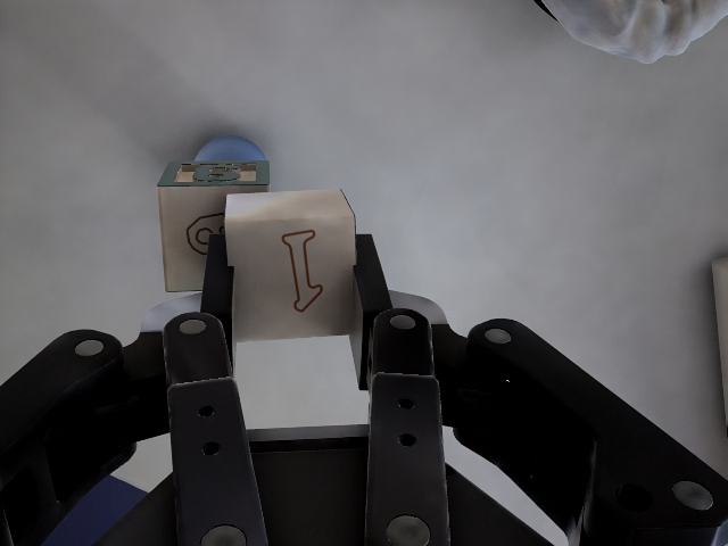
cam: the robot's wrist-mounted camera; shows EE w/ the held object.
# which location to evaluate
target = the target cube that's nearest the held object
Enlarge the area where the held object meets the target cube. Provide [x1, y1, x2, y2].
[30, 40, 480, 490]
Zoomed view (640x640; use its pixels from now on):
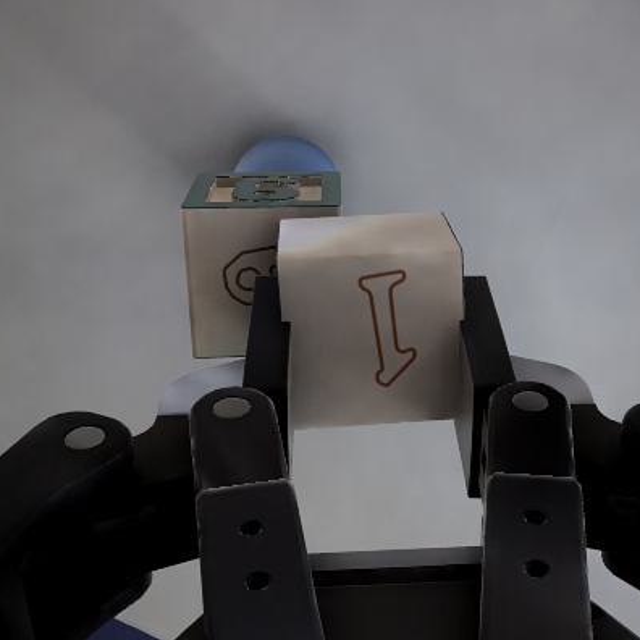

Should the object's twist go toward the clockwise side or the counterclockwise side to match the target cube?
clockwise

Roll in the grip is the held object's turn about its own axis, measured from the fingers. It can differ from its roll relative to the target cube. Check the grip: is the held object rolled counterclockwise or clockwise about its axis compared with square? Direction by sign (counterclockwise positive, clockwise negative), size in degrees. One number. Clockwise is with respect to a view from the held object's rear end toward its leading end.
3

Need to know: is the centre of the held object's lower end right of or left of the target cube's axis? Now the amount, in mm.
Right, 19 mm

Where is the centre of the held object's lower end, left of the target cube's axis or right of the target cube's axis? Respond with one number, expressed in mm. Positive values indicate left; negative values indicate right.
-19

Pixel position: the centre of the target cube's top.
(265,283)

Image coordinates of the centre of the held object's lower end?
(365,291)

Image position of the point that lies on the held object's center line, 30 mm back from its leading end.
(371,343)

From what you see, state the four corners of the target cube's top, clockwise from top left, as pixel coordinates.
(179,206), (341,204), (345,355), (191,360)

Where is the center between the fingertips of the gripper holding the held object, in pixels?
(372,322)

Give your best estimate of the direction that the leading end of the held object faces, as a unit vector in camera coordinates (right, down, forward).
[-0.13, -0.32, 0.94]

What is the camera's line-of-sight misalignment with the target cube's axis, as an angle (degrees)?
18 degrees

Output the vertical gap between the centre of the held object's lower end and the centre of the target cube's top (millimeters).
2 mm

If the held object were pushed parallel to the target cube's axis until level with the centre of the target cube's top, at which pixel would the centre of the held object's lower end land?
(365,288)

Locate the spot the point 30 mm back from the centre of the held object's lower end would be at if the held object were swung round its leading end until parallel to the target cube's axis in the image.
(370,345)

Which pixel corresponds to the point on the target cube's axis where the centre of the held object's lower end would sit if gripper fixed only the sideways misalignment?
(264,286)
